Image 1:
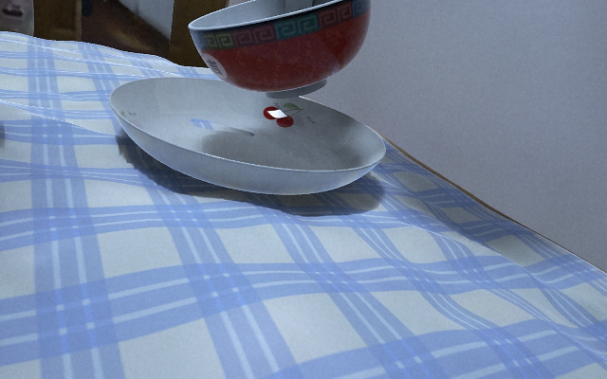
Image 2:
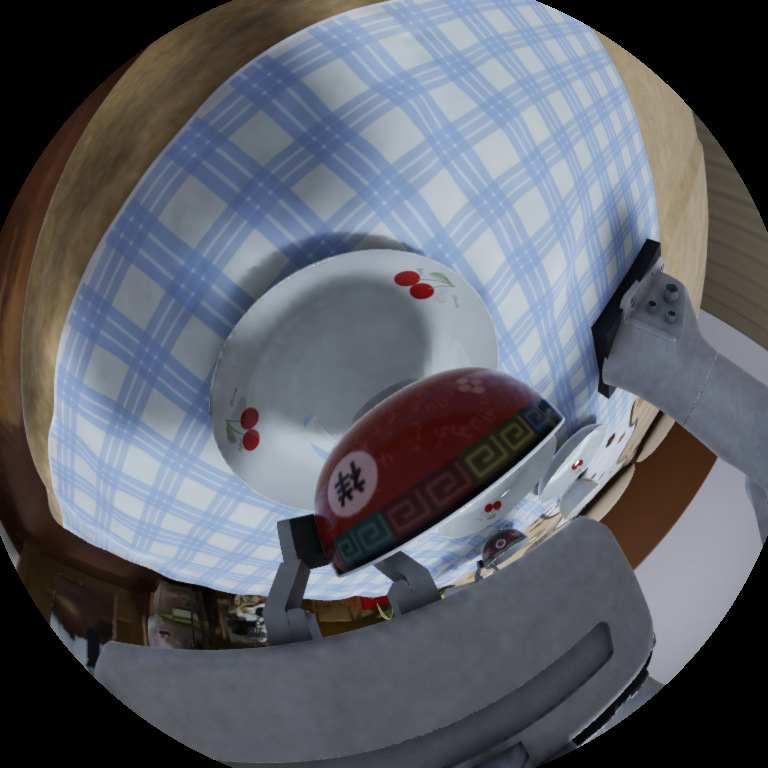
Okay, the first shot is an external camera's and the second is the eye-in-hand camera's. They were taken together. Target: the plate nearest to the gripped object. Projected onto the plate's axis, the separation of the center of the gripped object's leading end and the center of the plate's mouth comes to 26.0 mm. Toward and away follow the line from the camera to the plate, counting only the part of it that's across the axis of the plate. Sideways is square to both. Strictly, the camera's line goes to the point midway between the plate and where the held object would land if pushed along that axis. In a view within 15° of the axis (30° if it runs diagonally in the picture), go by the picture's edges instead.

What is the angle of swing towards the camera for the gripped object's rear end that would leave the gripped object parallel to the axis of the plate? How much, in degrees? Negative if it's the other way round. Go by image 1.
-5

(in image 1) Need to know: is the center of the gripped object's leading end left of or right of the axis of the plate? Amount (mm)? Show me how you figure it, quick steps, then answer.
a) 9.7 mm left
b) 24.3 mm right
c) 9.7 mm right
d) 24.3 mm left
Leading end at (296, 87), plate at (255, 115)
Gap along the axis ≈ 26.0 mm
Pushed straight in, it lands at (288, 123)
Its miss has a component of 34.5 px right
Scale that way ≈ 1.42 px/mm
Offset = 34.5 / 1.42 = 24.3 mm
Answer: b

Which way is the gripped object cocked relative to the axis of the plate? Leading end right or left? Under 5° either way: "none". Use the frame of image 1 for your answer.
Right

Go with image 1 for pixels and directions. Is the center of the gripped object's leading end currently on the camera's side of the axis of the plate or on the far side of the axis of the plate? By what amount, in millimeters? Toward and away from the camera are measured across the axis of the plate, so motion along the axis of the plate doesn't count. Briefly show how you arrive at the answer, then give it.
Image 1: leading end at (296, 87), plate at (255, 115)
Image 2: leading end at (389, 409), plate at (375, 415)
Let g be the gap along the axis, d the offset away from image 1's camera, and s the offset to the right in image 1
s ≈ 24.2 mm
In image 1 it looks 23.7 mm out along the axis: 0.96 g + 0.27 d - 0.01 s = 23.7
In image 2 it looks 7.2 mm across the axis (right is positive): -0.99 d + 0.13 s = 7.2
Solving: g = 26.1 mm, d = -4.1 mm
Answer: Camera's side, 4.1 mm
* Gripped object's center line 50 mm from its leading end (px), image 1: (279, 10)
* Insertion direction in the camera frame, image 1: [-0.22, 0.89, 0.40]
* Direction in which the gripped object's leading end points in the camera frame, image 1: [0.20, 0.86, 0.48]
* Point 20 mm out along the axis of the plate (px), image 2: (388, 437)
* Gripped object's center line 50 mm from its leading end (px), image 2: (450, 497)
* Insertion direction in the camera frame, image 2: [-0.38, -0.50, 0.78]
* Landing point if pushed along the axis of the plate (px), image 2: (370, 382)

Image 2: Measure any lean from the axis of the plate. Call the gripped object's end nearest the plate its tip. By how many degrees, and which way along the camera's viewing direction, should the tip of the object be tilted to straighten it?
25° away from the camera

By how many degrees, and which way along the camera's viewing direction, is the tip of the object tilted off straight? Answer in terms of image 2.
25° toward the camera
